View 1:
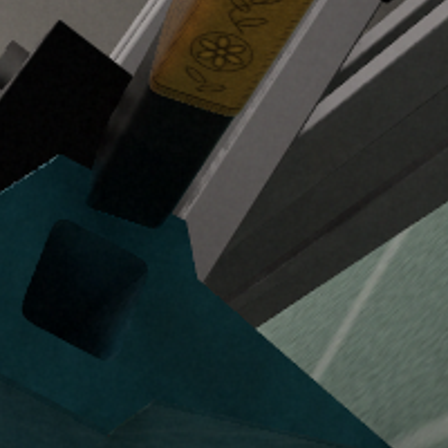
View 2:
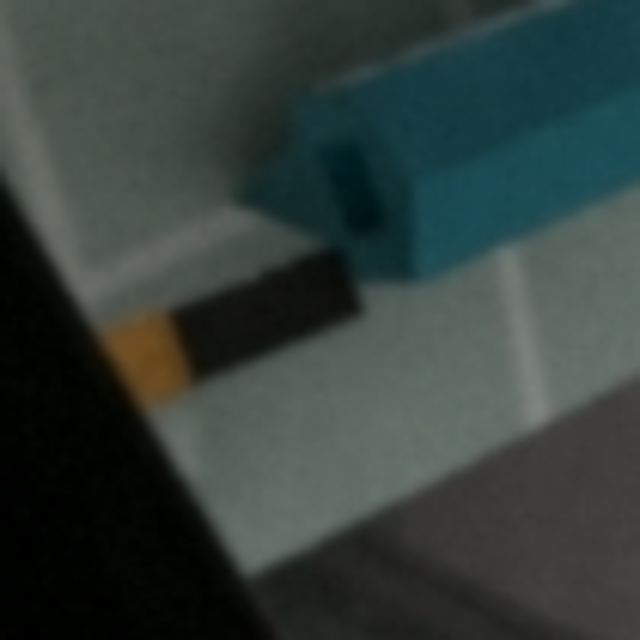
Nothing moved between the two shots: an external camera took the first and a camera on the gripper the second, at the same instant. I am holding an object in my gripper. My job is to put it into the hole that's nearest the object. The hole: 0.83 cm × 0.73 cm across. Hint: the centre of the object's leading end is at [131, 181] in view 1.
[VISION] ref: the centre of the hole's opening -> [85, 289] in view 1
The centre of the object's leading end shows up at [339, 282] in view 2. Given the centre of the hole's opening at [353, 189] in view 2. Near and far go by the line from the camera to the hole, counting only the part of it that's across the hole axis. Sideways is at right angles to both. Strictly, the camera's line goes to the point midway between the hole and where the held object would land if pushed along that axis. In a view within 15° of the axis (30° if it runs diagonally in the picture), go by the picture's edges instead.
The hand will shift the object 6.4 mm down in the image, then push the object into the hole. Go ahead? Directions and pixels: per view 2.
Not yet. That move goes the wrong way. Tilt the object's back end 11° away from the camera, pivoting on its leading end. Roll it 6° clockwise, as seen from its back end. Shift the object 6.4 mm up in the image. Then guide it straight in.
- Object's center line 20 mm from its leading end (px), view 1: [213, 42]
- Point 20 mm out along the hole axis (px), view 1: [225, 175]
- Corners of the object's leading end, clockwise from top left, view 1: [102, 126], [182, 152], [160, 236], [79, 210]
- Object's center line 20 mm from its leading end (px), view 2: [137, 363]
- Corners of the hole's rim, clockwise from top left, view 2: [315, 145], [358, 138], [392, 235], [348, 238]
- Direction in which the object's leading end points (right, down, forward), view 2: [0.76, -0.28, 0.59]
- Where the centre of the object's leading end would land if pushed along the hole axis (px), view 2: [384, 262]
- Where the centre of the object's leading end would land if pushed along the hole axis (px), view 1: [103, 205]
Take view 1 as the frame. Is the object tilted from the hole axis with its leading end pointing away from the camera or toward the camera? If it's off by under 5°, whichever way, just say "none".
Away
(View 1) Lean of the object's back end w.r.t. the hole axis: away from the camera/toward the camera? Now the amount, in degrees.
Toward, 8°
